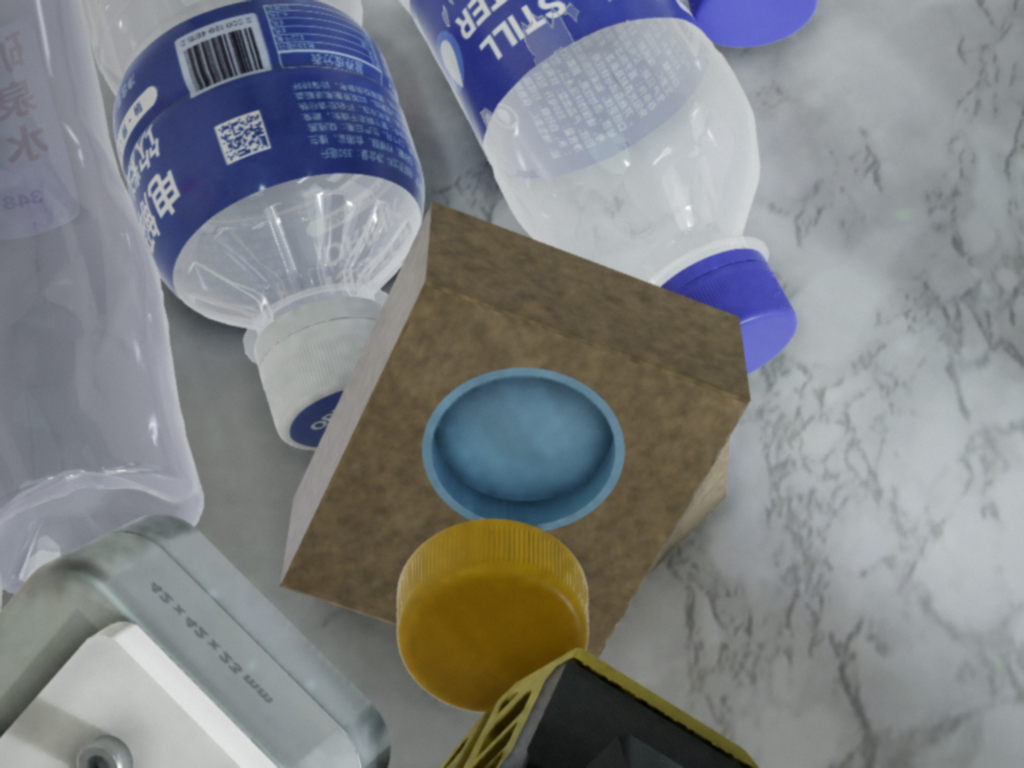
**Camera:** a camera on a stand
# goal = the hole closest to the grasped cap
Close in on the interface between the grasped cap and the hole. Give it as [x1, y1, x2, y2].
[120, 150, 640, 670]
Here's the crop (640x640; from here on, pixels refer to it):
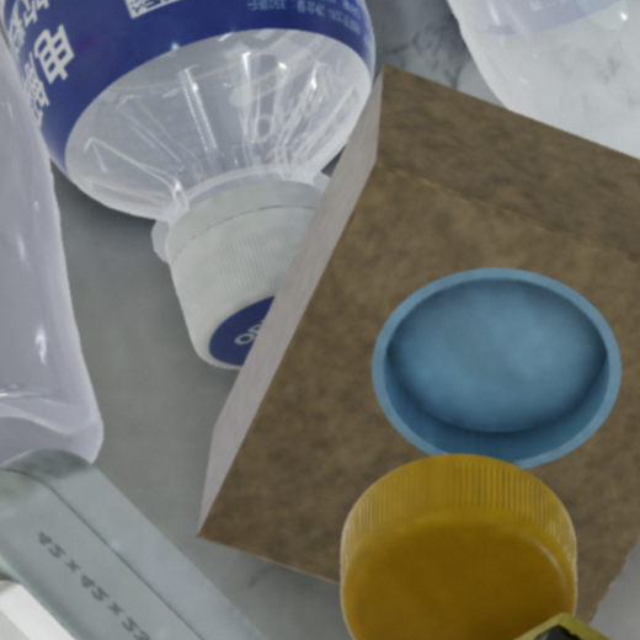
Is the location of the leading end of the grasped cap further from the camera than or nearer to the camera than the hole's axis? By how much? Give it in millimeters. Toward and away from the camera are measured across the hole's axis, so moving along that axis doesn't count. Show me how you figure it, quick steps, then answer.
Leading end at [458, 550], hole at [496, 372]
Gap along the axis ≈ 47.6 mm
Pushed straight in, it lands at [464, 338]
Its miss has a component of 32.9 px nearer to the camera
Scale that way ≈ 5.68 px/mm
Offset = 32.9 / 5.68 = 5.8 mm
So: nearer, 5.8 mm
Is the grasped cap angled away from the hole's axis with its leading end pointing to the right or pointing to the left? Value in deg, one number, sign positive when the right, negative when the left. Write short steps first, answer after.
Leading end at [458, 550]
10 mm back along its center line: [458, 597]
If it were straight, that would be at [457, 600]
The difference has a component of 1.9 px to the right
At about 7.96 px/mm, that's 1.9 / 7.96 = 0.2 mm
Its tail end leans asin(0.2 / 10) = 1° that way, so its leading end points to the left
So: -1
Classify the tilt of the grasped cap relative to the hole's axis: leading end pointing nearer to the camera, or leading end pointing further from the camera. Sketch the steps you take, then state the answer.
If it were straight, the grasped cap would be seen about 39° from end-on
It's seen about 36° from end-on
Its tail end leans 39 - 36 = 3° nearer to the camera, so its leading end points further from the camera
So: further
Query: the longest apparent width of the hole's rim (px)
226 px
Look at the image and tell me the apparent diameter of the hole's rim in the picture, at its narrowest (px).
183 px
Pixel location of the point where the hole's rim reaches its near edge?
[498, 277]
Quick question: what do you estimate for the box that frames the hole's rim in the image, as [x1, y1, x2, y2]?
[384, 278, 608, 461]
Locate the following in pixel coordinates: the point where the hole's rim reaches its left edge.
[383, 369]
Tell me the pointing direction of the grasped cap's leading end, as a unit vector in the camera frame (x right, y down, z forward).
[-0.01, -0.51, 0.86]
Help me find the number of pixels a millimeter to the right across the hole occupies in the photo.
6.9
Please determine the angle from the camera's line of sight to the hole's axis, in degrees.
36°
